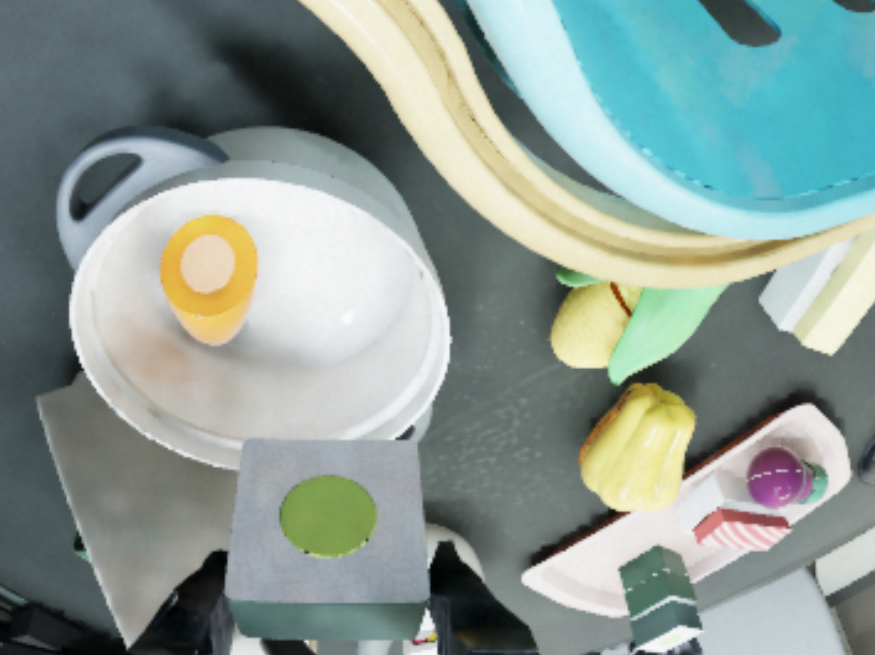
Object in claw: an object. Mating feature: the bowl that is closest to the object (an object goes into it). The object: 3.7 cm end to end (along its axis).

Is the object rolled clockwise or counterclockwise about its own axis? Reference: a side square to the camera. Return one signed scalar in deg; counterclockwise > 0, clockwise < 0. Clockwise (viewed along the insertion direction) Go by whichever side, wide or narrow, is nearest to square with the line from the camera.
1
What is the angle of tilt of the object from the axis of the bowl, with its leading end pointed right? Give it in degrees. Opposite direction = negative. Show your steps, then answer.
Leading end at (330, 467)
30 mm back along its center line: (328, 591)
If it were straight, that would be at (327, 588)
The difference has a component of 1.1 px right
At about 5.19 px/mm, that's 1.1 / 5.19 = 0.2 mm
Its tail end leans asin(0.2 / 30) = 0° that way
Answer: 0
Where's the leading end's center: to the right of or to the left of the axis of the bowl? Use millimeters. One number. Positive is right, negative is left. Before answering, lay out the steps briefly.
Leading end at (330, 467), bowl at (255, 355)
Gap along the axis ≈ 51.7 mm
Pushed straight in, it lands at (334, 319)
Its miss has a component of 75.0 px right
Scale that way ≈ 3.45 px/mm
Offset = 75.0 / 3.45 = 21.7 mm
Answer: 21.7
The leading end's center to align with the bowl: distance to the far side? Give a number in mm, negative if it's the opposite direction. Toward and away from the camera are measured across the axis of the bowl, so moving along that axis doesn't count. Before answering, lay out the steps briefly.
Leading end at (330, 467), bowl at (255, 355)
Gap along the axis ≈ 51.7 mm
Pushed straight in, it lands at (334, 319)
Its miss has a component of 43.7 px to the near side
Scale that way ≈ 2.61 px/mm
Offset = 43.7 / 2.61 = 16.7 mm
Answer: 16.7
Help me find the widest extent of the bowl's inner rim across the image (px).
372
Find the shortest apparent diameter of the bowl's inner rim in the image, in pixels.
281
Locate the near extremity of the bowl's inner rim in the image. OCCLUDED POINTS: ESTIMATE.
(266, 184)
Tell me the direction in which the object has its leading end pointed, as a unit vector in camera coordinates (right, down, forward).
[-0.01, -0.65, 0.76]
